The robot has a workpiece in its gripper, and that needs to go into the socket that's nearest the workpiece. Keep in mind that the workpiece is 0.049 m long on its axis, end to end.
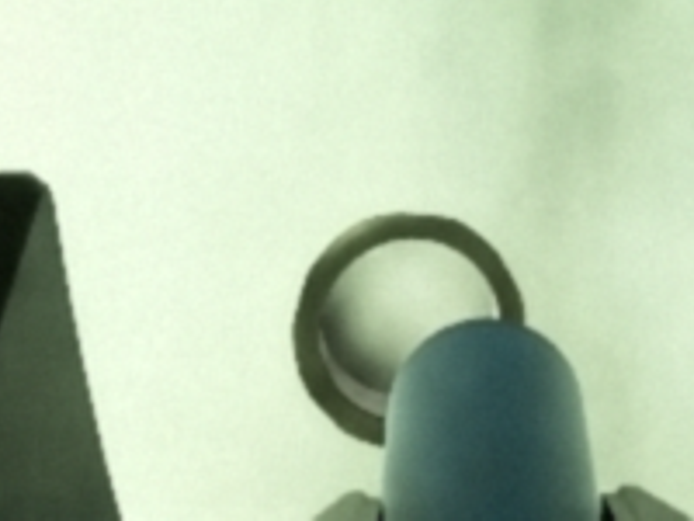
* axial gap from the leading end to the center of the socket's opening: 29.0 mm
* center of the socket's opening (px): (410, 331)

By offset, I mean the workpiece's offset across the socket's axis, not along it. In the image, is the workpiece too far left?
No
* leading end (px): (485, 415)
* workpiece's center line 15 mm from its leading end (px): (489, 489)

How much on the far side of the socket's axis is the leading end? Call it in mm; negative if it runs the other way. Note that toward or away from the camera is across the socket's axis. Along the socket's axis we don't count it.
-0.9

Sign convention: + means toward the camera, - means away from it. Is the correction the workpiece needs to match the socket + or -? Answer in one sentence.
The correction is -.

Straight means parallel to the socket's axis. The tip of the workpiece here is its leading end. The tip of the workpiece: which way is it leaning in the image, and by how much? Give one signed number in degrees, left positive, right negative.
-4°

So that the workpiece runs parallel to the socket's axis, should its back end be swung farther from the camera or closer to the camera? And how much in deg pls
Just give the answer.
0°
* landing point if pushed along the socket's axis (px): (460, 309)
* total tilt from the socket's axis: 4°
